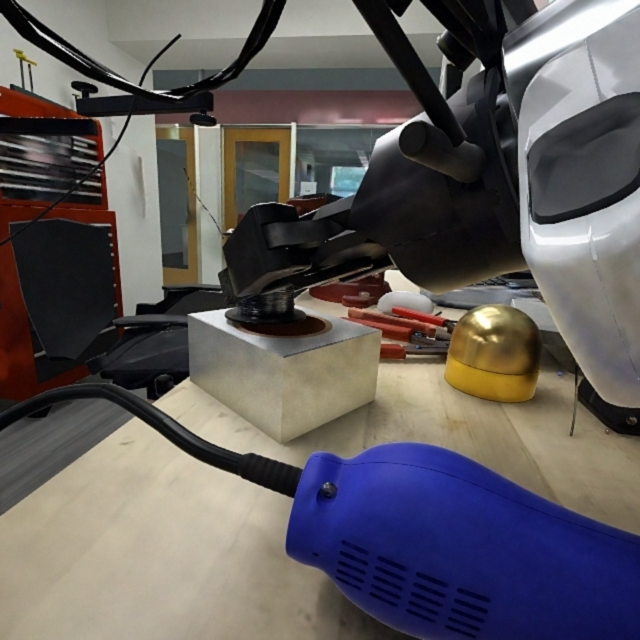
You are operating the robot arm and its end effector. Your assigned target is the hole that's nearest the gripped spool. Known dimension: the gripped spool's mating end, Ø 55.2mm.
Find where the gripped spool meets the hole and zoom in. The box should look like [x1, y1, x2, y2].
[80, 90, 370, 380]
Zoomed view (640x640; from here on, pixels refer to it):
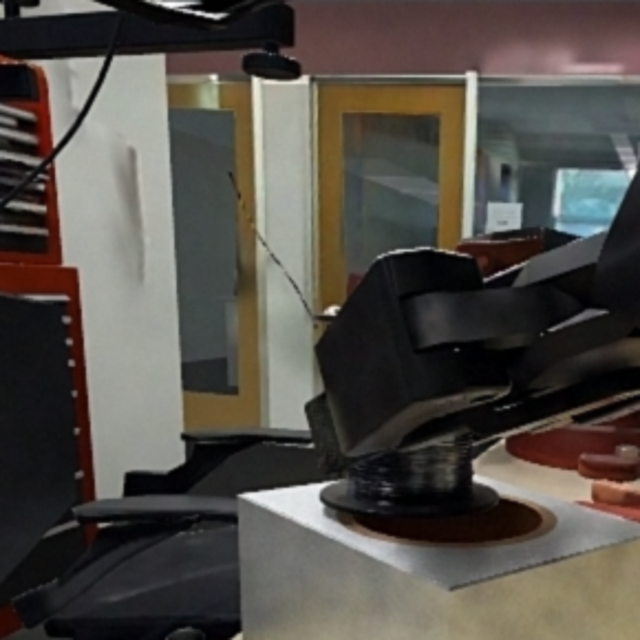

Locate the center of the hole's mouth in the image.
(448, 514)

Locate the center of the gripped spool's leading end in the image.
(410, 498)

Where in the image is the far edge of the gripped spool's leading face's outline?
(412, 480)

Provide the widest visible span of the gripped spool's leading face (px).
180 px

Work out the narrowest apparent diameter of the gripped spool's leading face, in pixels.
40 px

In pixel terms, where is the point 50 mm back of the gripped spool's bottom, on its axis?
(412, 334)

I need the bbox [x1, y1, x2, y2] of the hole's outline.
[351, 491, 542, 543]

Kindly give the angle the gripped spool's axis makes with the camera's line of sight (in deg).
77 degrees

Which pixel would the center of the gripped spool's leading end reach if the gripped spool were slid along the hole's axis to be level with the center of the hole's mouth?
(410, 507)

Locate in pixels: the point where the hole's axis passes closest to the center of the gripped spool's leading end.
(448, 504)

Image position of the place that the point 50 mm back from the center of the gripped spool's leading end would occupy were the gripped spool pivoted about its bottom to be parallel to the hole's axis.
(413, 334)

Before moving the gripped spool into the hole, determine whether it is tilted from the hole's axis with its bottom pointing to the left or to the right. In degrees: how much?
Right, 1 degree

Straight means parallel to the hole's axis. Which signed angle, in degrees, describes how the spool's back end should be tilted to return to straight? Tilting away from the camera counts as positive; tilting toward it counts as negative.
-2°

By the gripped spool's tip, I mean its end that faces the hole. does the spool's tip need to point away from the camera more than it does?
yes

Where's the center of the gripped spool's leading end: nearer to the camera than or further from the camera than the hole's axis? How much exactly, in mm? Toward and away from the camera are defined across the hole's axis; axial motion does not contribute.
Unclear from this view: probably between 0.0 mm and 11.0 mm further. A closer look or another angle would help.
